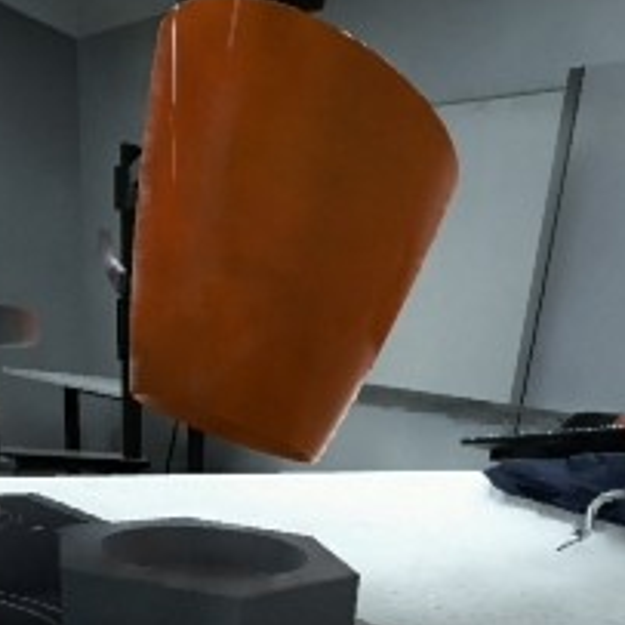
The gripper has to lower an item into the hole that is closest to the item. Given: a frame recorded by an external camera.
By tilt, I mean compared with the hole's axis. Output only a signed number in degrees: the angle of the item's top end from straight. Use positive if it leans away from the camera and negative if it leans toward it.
11
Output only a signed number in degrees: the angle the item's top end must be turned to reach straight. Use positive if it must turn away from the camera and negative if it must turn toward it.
-11
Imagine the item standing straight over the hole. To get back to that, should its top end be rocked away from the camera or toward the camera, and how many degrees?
Toward the camera, 11 degrees.
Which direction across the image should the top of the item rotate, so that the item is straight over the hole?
Left
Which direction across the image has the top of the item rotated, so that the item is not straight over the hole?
Right
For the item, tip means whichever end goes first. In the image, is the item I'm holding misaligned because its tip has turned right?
No
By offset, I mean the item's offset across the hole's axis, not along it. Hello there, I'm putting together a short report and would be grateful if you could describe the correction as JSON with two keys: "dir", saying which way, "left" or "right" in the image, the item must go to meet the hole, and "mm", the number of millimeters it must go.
{"dir": "left", "mm": 3.5}
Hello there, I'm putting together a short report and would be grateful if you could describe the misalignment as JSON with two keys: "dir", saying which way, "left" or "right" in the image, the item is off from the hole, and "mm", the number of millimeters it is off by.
{"dir": "right", "mm": 3.5}
